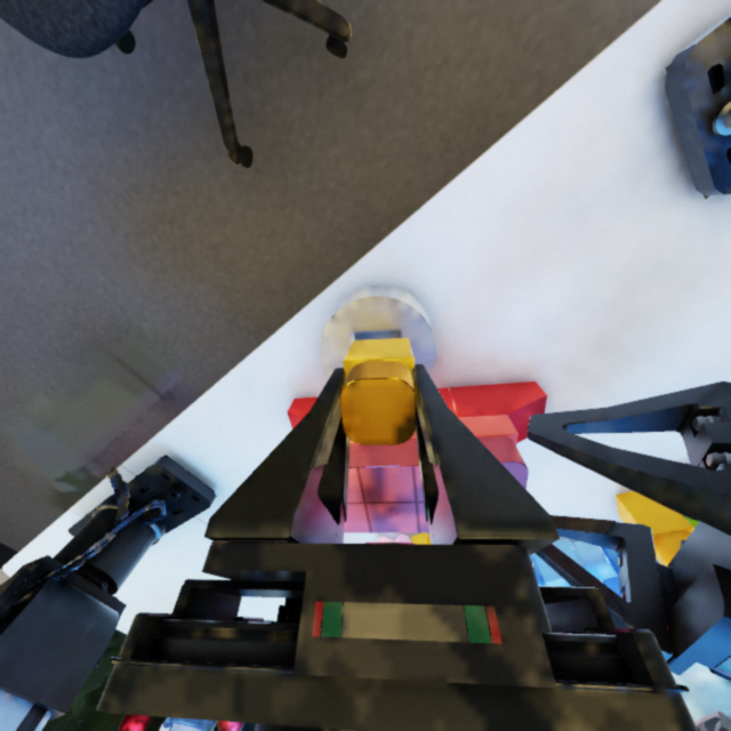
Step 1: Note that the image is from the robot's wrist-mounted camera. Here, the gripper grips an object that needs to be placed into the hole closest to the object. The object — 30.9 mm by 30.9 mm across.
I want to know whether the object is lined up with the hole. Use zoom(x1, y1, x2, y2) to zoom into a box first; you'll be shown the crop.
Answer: zoom(310, 300, 510, 500)
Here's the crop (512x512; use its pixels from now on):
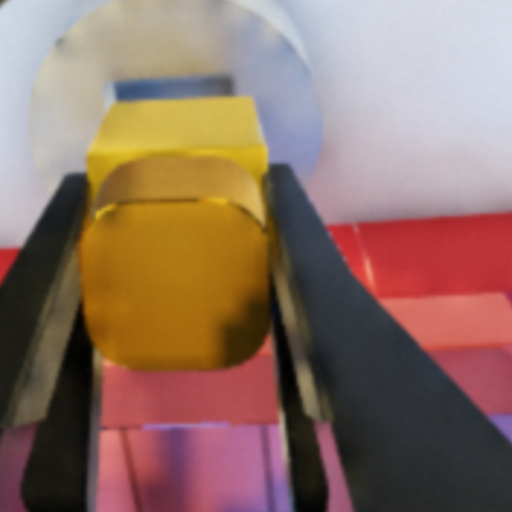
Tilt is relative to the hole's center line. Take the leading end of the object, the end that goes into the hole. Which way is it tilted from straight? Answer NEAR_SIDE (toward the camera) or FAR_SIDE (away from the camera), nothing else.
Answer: FAR_SIDE
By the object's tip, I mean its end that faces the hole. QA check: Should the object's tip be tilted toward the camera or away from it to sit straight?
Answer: The tip should be tilted 9° toward the camera.
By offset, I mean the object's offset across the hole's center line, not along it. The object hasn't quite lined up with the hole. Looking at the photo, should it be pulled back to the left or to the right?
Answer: It should be pulled back to the left.
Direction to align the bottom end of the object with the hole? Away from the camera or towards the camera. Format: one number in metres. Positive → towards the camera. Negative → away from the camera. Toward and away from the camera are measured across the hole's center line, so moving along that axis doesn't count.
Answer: -0.0027
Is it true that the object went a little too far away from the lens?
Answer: No
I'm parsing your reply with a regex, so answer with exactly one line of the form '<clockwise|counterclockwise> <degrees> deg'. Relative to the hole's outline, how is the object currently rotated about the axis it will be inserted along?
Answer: clockwise 2 deg
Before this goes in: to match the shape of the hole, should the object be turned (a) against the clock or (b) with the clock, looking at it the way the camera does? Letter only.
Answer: a
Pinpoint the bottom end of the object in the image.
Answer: (184, 167)
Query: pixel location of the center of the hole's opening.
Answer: (172, 137)
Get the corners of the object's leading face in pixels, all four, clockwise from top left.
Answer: (110, 101), (253, 95), (255, 229), (120, 233)
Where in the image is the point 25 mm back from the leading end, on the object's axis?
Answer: (181, 208)
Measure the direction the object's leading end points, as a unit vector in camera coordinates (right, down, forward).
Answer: [0.08, -0.31, 0.95]
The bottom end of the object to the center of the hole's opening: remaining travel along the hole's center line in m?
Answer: 0.0204 m
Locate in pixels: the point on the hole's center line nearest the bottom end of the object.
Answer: (167, 176)
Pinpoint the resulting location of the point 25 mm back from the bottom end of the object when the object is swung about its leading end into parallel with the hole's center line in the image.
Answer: (178, 226)
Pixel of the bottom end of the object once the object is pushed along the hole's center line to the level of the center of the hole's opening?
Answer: (187, 129)
